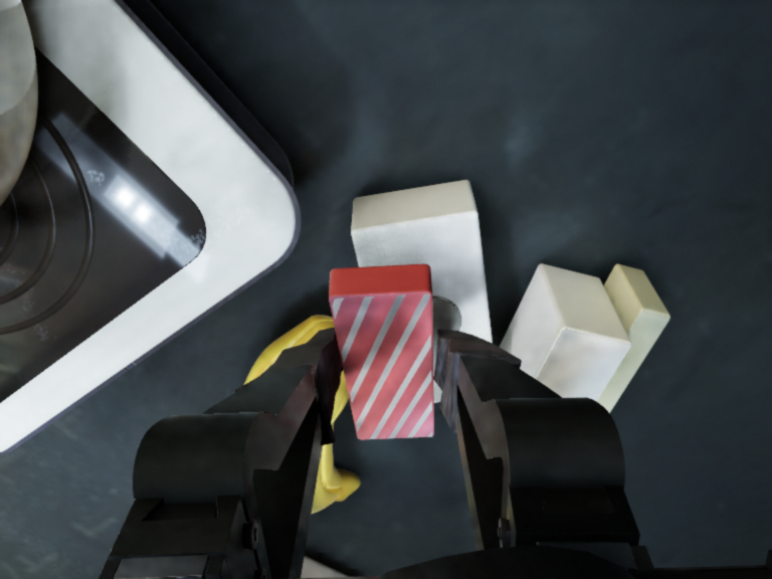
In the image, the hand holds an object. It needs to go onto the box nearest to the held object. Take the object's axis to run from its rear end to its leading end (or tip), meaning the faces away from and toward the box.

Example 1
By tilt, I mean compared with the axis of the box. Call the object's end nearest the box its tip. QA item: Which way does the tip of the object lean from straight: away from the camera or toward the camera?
The tip leans 17° toward the camera.

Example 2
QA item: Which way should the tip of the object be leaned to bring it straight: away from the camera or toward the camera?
The tip should be leaned 17° away from the camera.

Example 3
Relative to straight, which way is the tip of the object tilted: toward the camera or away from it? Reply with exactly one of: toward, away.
toward

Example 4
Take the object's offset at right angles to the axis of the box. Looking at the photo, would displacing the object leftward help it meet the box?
No

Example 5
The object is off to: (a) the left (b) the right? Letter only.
a
